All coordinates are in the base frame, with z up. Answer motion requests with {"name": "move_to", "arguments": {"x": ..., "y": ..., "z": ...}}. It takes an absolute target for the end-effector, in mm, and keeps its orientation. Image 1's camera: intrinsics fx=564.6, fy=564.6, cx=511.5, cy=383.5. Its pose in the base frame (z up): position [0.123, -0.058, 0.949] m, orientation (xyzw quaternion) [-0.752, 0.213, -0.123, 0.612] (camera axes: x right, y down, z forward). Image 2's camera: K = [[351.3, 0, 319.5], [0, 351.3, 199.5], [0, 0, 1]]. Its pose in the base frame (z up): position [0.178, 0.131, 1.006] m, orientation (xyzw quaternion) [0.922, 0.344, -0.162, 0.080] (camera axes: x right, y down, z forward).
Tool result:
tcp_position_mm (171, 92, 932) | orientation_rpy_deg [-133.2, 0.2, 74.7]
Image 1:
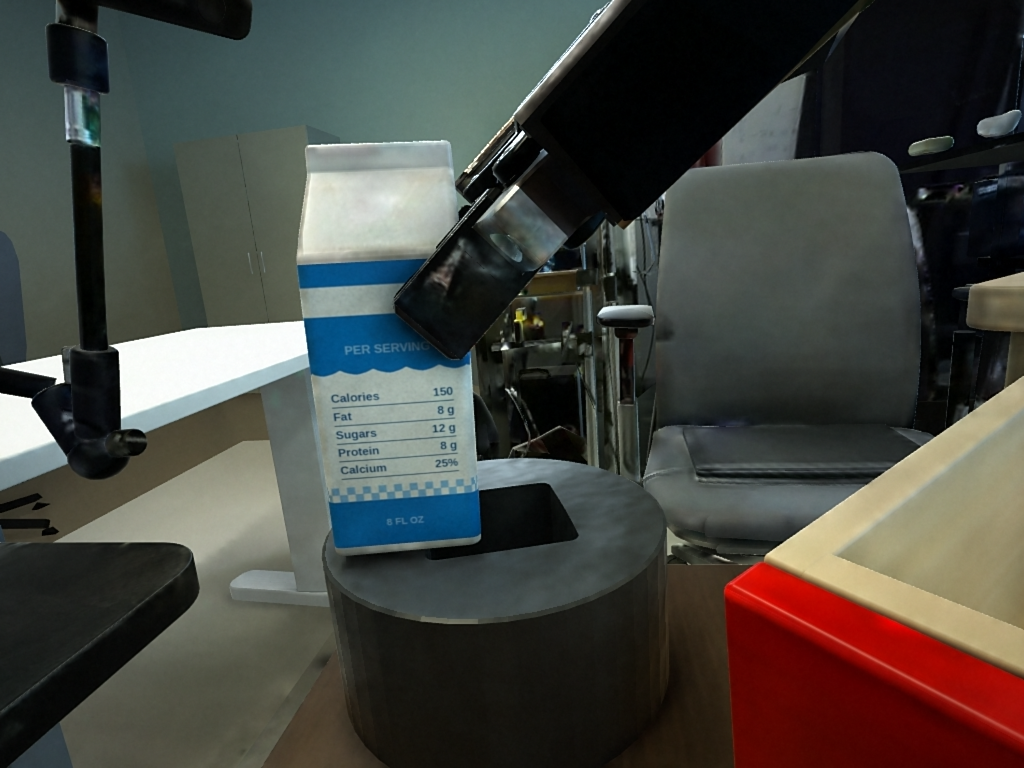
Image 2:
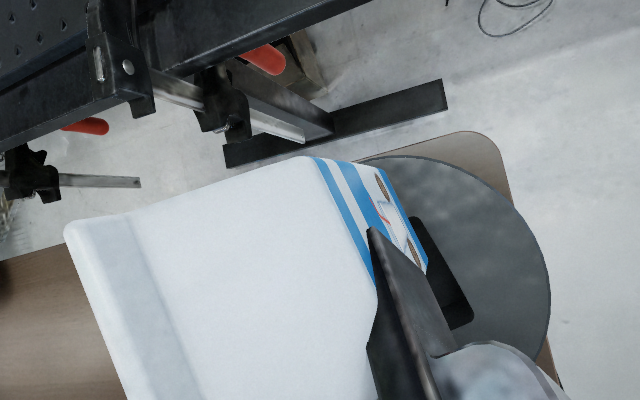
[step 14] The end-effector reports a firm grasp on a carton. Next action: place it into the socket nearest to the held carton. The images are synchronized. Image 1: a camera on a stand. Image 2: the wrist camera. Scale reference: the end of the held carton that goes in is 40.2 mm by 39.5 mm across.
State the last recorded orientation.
[-133.2, 0.2, 74.7]
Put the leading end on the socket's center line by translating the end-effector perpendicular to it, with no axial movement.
{"name": "move_to", "arguments": {"x": 194, "y": 85, "z": 932}}
